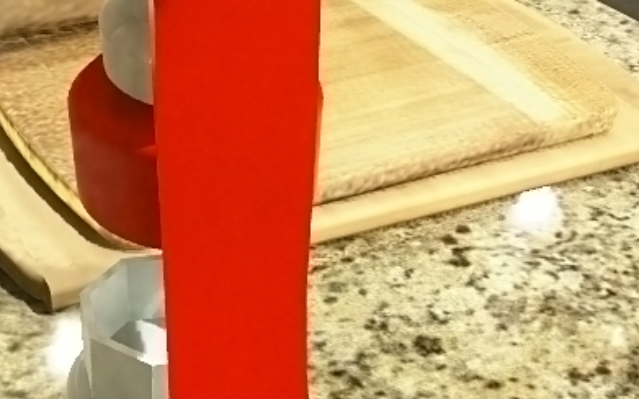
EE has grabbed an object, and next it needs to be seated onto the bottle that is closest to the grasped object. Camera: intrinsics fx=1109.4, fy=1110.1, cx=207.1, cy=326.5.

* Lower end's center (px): (197, 176)
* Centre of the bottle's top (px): (171, 304)
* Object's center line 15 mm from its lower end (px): (194, 80)
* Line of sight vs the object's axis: 54.8°
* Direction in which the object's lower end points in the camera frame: [0.01, 0.73, 0.68]
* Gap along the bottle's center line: 19.7 mm
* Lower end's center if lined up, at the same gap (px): (172, 188)
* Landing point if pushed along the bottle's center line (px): (194, 291)
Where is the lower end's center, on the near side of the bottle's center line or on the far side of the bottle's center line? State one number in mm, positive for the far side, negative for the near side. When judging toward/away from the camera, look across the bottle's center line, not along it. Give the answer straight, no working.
3.2
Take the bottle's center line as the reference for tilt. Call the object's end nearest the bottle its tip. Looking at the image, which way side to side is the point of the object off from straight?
Right
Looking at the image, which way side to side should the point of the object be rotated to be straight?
Left
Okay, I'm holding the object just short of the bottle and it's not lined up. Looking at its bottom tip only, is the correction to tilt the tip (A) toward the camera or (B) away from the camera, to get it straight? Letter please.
A
